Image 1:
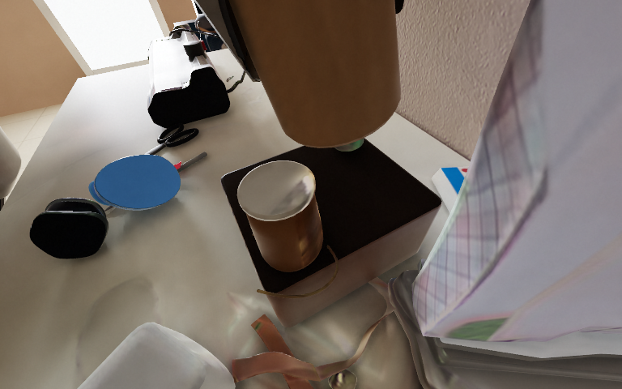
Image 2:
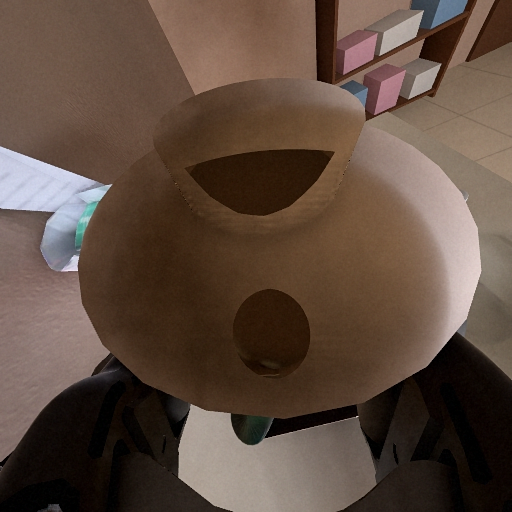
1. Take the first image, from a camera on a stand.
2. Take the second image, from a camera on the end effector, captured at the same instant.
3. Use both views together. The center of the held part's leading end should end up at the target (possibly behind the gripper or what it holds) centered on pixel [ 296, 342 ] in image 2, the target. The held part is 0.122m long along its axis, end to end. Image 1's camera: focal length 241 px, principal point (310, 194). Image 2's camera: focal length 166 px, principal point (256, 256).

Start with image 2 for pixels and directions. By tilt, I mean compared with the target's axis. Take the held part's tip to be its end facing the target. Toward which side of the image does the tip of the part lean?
Left

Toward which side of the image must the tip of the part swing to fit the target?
Right

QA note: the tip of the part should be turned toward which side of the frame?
Right

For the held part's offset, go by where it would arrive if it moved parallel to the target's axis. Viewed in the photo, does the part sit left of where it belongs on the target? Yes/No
Yes

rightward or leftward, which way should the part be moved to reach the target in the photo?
rightward

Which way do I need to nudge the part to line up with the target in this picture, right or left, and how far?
Right, 8.2 mm

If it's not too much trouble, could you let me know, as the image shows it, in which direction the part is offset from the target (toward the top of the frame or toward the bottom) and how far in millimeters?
Toward the top of the frame, 15.7 mm

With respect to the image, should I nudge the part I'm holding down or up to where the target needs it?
down

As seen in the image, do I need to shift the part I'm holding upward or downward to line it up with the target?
downward
